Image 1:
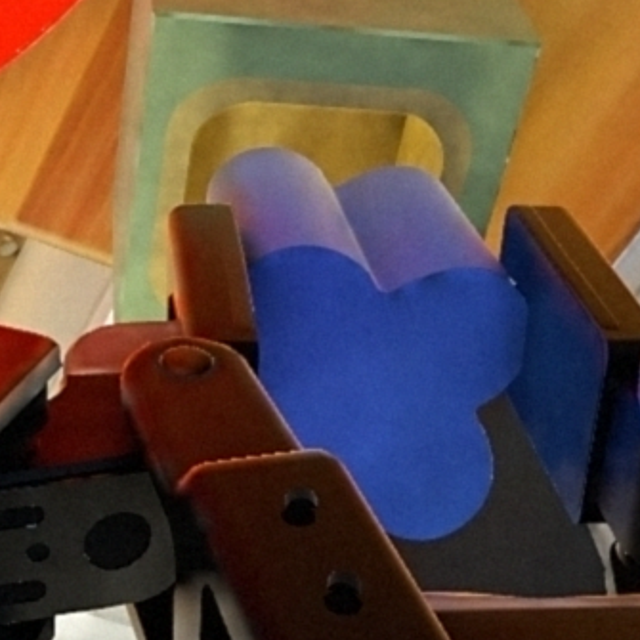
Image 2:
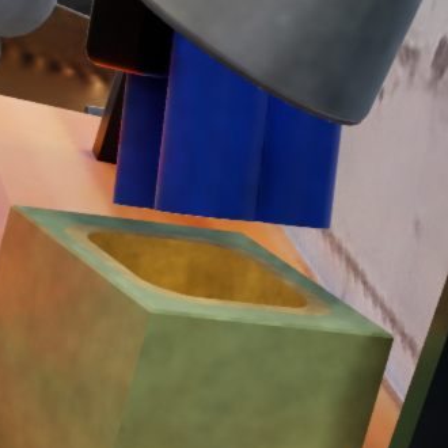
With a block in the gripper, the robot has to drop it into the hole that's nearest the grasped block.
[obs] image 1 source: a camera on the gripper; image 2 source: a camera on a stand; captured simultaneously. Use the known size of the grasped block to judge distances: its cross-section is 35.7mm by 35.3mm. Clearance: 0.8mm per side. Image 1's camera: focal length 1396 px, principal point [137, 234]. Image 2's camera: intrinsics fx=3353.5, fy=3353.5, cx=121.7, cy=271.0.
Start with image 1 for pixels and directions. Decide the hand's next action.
Tilt the block's back end 3.5 degrees left and 14.0 degrees away from the camera, pivoting on its leading end. Twist it 3.8 degrees counterclockwise, as seen from its back end. Move the block 2.3 mm towards the camera. Then slide it straight in.
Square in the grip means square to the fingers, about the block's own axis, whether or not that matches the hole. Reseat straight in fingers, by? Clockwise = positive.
-8.6°
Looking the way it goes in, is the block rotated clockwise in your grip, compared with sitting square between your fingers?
Yes
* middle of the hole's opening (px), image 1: [306, 216]
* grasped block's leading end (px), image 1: [316, 274]
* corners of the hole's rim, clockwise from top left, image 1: [197, 95], [455, 116], [402, 323], [168, 307]
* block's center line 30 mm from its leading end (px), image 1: [350, 363]
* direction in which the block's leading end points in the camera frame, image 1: [-0.02, -0.34, 0.94]
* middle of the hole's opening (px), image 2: [197, 269]
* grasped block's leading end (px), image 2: [221, 216]
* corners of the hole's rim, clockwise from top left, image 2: [72, 227], [232, 246], [325, 311], [160, 293]
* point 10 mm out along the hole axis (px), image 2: [211, 220]
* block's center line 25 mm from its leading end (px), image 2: [235, 86]
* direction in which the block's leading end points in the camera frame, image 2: [-0.11, 0.99, 0.04]
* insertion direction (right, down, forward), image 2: [-0.25, 0.94, 0.25]
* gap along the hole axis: 11.6 mm
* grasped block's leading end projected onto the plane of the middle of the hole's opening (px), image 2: [205, 273]
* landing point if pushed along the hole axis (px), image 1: [307, 228]
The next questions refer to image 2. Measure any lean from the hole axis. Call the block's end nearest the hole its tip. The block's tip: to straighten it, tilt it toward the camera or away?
Away, by 11.5°.
